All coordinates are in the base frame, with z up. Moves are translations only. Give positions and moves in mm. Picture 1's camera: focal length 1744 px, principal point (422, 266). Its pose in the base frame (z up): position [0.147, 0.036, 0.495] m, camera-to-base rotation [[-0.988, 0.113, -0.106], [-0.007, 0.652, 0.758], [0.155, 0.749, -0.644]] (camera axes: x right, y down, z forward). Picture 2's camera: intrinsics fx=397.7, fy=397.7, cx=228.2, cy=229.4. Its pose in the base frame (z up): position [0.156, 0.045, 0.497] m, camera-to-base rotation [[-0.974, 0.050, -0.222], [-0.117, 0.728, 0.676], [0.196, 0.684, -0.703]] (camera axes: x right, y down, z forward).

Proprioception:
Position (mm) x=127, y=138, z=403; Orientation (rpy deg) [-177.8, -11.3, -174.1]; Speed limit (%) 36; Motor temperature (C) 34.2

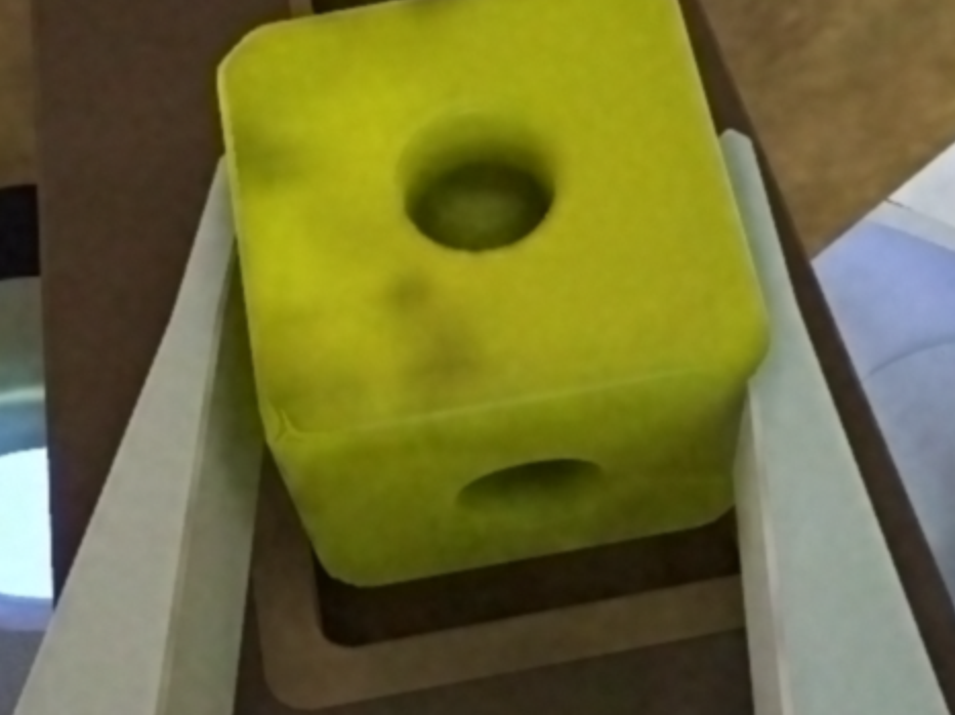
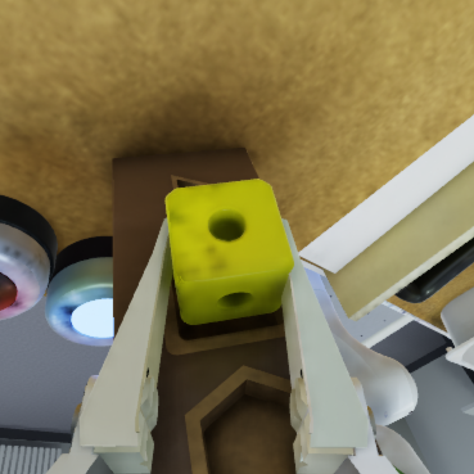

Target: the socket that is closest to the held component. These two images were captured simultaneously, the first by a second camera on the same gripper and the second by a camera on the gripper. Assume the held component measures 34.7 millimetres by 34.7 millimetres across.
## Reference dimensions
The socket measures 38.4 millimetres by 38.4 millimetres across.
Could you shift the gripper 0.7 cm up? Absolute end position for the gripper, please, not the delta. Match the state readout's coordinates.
x=127, y=138, z=410
